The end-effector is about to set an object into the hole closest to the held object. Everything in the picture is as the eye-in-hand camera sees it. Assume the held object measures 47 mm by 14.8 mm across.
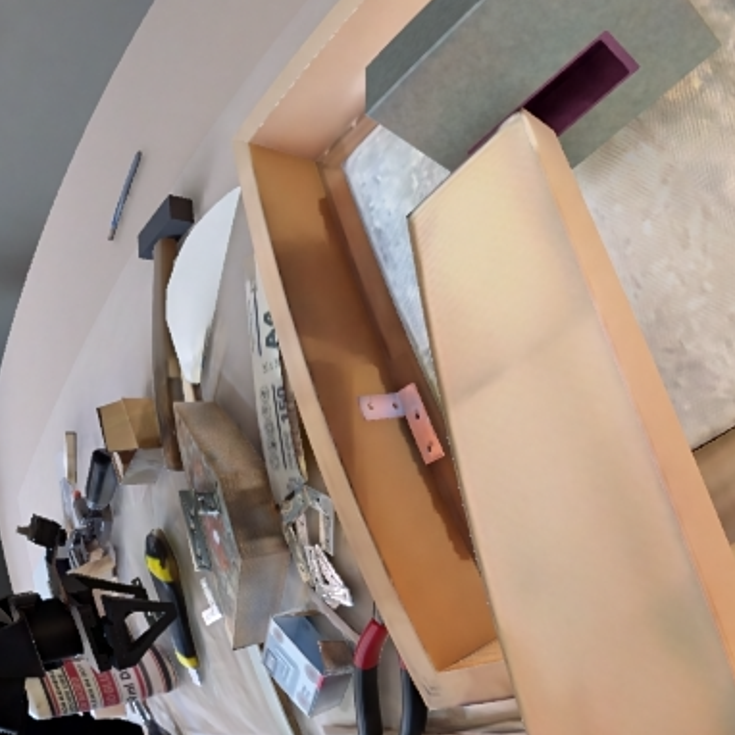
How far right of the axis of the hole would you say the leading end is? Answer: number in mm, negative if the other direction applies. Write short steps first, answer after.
Leading end at [477, 174], hole at [553, 109]
Gap along the axis ≈ 10.4 mm
Pushed straight in, it lands at [471, 152]
Its miss has a component of 90.8 px left
Scale that way ≈ 3.45 px/mm
Offset = 90.8 / 3.45 = 26.3 mm
Final answer: -26.3

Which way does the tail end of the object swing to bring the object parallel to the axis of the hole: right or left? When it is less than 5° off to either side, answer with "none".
none

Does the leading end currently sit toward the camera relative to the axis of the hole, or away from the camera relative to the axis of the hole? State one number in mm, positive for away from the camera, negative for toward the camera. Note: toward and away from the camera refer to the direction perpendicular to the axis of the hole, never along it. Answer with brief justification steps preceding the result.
Leading end at [477, 174], hole at [553, 109]
Gap along the axis ≈ 10.4 mm
Pushed straight in, it lands at [471, 152]
Its miss has a component of 12.3 px away from the camera
Scale that way ≈ 2.74 px/mm
Offset = 12.3 / 2.74 = 4.5 mm
Final answer: 4.5

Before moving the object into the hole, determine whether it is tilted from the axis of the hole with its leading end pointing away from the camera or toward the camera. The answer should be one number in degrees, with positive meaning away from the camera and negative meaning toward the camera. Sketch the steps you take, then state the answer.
Leading end at [477, 174]
50 mm back along its center line: [522, 321]
If it were straight, that would be at [515, 317]
The difference has a component of 6.5 px away from the camera
At about 2.6 px/mm, that's 6.5 / 2.6 = 2.5 mm
Its tail end leans asin(2.5 / 50) = 3° that way, so its leading end points toward the camera
Final answer: -3
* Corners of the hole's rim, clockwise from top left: [475, 148], [600, 38], [631, 71], [511, 173]
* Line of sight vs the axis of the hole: 37°
